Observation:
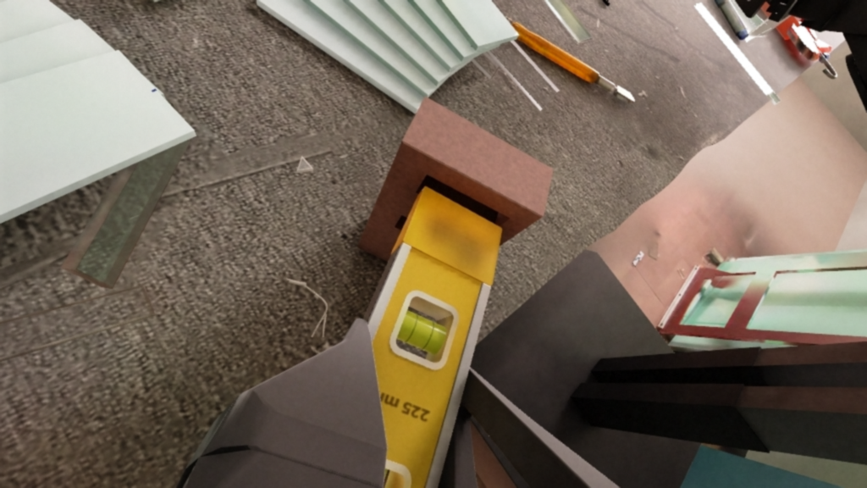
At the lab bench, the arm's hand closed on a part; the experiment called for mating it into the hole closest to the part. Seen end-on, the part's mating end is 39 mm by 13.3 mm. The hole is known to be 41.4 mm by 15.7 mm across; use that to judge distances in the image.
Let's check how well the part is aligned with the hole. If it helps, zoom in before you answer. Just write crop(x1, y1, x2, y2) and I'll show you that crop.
crop(290, 60, 660, 430)
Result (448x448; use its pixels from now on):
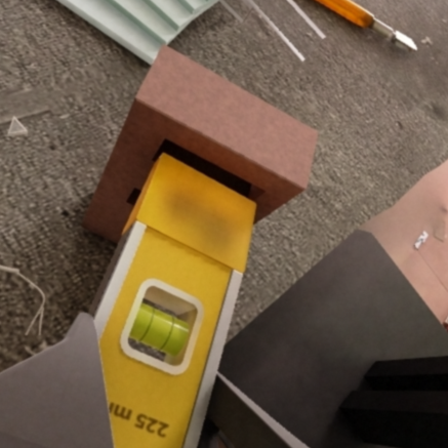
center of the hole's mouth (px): (207,175)
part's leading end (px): (206,182)
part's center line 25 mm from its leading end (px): (185,241)
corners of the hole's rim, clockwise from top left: (165,138), (266,191), (244,207), (151,160)
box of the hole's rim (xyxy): [151, 138, 266, 207]
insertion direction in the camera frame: [0.31, -0.83, 0.46]
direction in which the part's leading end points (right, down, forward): [0.31, -0.83, 0.46]
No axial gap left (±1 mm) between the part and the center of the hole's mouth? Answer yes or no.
no
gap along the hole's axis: 5.0 mm
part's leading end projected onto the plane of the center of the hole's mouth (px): (210,171)
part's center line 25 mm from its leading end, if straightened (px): (185,241)
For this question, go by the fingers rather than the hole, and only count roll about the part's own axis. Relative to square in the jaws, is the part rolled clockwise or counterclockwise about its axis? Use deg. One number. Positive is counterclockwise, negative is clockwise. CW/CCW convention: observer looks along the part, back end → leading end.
2
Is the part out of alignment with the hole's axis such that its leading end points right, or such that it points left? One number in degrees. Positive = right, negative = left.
0
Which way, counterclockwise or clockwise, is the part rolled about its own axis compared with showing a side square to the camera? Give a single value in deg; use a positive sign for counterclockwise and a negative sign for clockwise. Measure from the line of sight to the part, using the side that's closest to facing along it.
-16
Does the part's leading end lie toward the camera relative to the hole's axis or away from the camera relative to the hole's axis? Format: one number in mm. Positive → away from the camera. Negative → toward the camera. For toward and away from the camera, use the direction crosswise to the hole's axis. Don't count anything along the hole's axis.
-2.5
